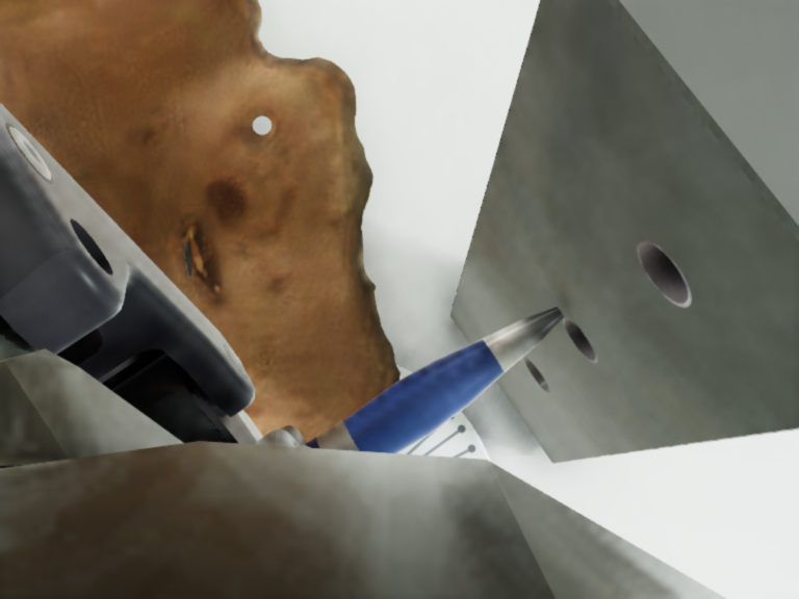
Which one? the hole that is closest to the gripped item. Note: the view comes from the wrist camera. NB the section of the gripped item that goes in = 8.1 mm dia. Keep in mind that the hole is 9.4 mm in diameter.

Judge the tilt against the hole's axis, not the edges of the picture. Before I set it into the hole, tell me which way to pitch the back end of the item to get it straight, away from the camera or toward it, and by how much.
Toward the camera by 6.9°
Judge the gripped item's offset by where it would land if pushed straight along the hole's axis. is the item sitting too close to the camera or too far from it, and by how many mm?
too close to the camera, 5.5 mm
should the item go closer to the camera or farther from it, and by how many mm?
farther from the camera, 5.5 mm
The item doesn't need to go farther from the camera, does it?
Yes, it does.
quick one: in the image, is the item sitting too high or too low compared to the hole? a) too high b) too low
a
